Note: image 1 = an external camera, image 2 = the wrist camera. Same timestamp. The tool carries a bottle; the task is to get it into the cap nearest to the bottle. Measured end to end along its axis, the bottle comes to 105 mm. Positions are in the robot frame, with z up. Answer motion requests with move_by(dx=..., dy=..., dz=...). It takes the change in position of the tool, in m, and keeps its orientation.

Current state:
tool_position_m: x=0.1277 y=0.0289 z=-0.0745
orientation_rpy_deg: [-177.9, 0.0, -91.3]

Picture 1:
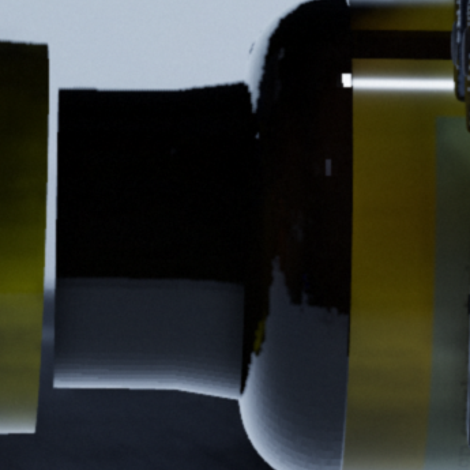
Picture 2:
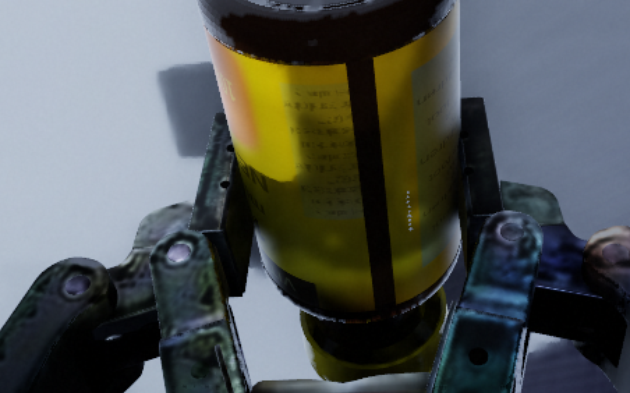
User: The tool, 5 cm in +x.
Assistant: move_by(dx=0.0500, dy=0.0000, dz=0.0000)
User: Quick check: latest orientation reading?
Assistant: [-177.9, 0.0, -91.3]
